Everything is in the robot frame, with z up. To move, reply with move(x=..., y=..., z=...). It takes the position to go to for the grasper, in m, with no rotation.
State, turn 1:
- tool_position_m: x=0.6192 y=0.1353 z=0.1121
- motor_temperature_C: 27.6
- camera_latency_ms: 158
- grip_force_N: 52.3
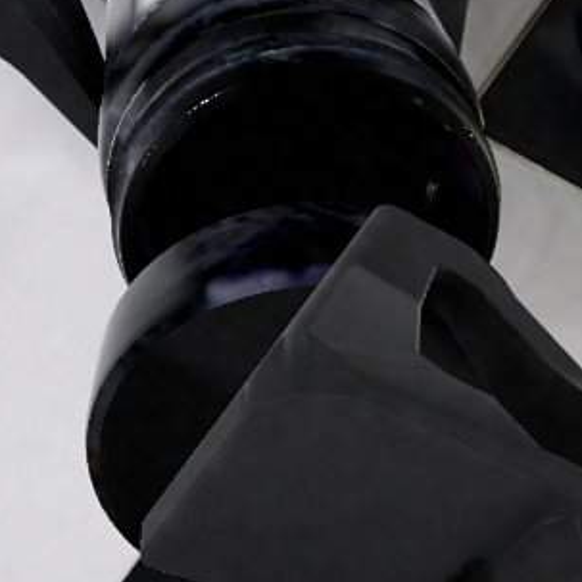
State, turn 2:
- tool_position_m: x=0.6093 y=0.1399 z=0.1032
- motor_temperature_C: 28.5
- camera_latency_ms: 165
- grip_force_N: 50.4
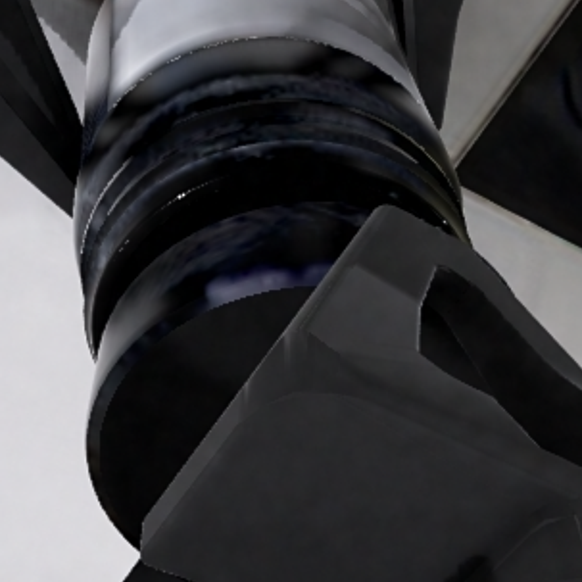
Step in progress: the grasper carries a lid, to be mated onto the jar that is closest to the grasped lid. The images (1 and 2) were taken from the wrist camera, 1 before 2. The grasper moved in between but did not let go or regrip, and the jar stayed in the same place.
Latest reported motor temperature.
28.5 C
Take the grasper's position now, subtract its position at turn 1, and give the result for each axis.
x=-0.0099 y=0.0046 z=-0.0089
